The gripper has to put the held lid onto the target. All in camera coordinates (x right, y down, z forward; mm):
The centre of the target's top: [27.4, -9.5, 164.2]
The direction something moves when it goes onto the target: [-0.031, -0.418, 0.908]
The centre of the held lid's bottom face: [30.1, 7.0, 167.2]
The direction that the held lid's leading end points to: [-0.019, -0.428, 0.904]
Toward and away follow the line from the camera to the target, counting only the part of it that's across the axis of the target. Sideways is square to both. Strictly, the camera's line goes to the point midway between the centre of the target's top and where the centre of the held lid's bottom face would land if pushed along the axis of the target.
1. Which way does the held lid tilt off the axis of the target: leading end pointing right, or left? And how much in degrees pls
right, 0.9°
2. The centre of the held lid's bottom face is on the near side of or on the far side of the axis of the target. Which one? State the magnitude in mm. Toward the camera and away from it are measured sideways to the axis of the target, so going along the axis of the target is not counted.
far side, 15.7 mm
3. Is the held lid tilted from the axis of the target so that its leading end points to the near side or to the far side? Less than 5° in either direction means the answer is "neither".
neither
